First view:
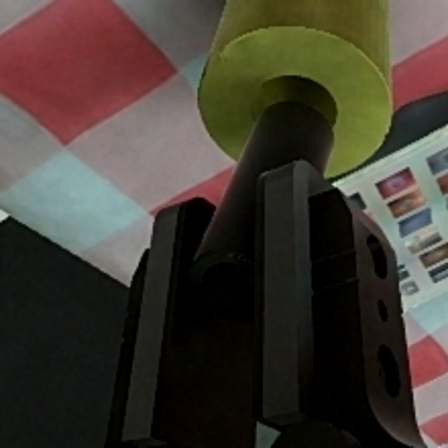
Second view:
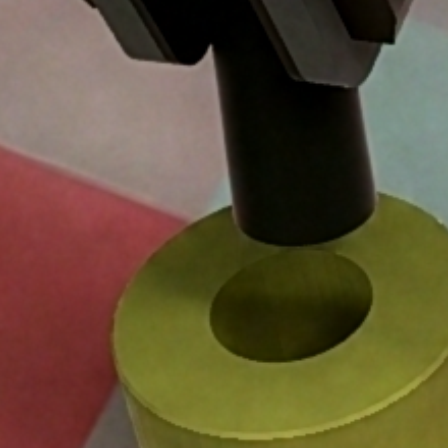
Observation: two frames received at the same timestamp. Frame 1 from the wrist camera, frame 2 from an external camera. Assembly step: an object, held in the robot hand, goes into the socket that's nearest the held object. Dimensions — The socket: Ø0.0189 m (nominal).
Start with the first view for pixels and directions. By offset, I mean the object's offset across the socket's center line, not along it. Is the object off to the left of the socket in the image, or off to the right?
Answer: It's off to the right.

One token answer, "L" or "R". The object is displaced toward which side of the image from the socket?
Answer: R

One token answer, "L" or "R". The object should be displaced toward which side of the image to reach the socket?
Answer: L

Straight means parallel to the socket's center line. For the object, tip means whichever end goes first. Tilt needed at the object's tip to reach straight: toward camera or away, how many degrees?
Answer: Toward, 7°

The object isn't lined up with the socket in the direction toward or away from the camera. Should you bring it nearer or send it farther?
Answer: Farther

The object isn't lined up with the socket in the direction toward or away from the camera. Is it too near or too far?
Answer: Too near

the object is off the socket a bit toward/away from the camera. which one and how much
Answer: toward, 4.1 mm

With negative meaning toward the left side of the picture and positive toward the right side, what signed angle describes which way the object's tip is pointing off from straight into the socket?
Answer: +8°

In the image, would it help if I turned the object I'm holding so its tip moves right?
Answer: No

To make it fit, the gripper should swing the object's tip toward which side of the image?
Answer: Left
